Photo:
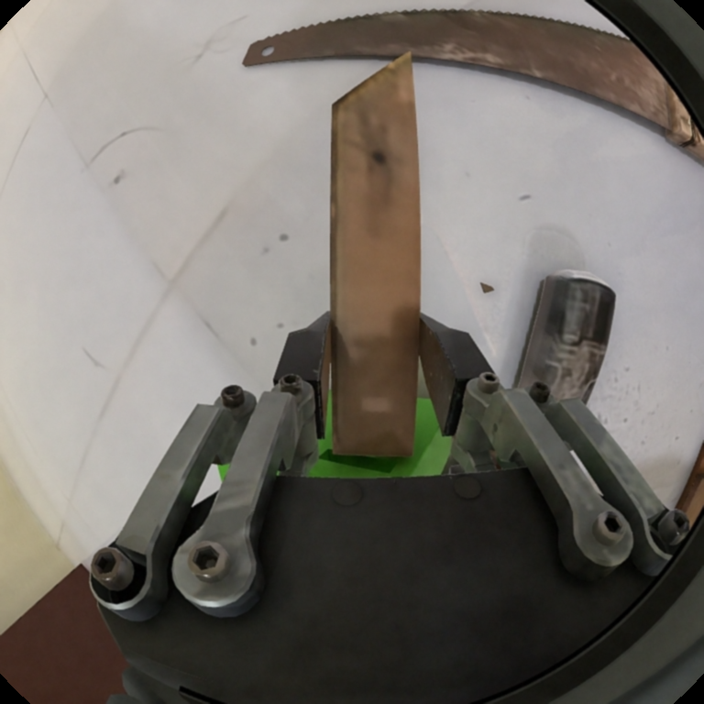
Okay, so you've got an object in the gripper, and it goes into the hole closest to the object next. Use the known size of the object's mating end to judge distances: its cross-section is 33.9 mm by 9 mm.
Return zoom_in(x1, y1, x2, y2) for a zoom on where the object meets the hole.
zoom_in(150, 100, 560, 510)
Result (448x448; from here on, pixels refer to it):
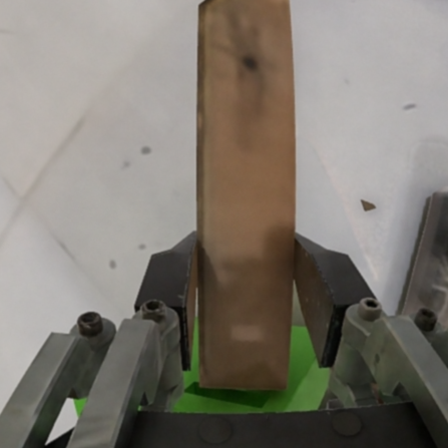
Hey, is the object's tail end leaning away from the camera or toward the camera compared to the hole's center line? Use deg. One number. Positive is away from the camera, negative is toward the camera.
+1
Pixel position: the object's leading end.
(243, 385)
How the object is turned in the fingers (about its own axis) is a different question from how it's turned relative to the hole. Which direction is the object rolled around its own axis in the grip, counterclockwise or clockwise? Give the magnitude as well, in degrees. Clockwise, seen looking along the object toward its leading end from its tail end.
Clockwise, 2°
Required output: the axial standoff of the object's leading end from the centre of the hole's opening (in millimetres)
4 mm
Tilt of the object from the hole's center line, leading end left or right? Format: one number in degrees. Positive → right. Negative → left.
-4
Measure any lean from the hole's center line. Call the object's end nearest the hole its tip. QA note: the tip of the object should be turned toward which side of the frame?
Right
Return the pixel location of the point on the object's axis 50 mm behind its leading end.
(245, 259)
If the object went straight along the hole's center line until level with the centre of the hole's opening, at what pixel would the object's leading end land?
(243, 393)
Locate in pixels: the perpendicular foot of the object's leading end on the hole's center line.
(224, 386)
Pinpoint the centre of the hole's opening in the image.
(225, 394)
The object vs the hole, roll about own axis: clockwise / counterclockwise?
Counterclockwise
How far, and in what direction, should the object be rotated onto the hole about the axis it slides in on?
26 degrees clockwise
